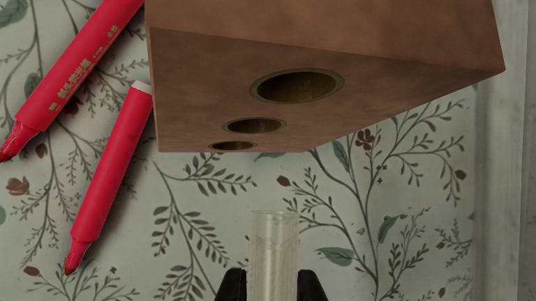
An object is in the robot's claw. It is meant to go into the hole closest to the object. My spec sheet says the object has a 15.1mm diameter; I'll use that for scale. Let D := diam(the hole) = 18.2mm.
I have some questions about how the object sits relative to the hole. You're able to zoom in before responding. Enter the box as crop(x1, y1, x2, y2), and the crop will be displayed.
crop(100, 1, 400, 301)
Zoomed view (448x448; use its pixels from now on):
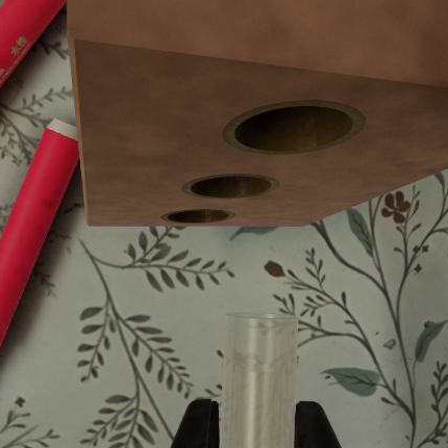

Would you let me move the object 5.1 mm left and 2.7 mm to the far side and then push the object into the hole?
Not yet. Tilt the object's tail end 5° right and 3° to the near side, pivoting on its leading end. Then make that move, and push it straight in.
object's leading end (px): (261, 315)
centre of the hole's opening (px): (231, 187)
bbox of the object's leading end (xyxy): [225, 312, 298, 318]
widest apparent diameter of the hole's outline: 81 px
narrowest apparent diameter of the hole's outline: 21 px
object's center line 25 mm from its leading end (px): (257, 441)
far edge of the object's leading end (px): (260, 312)
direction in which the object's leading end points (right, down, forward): [0.04, -0.99, 0.13]

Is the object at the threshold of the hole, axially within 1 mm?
no
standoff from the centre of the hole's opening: 28.4 mm
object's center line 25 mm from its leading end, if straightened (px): (269, 443)
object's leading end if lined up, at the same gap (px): (237, 316)
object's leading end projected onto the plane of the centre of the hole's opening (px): (253, 183)
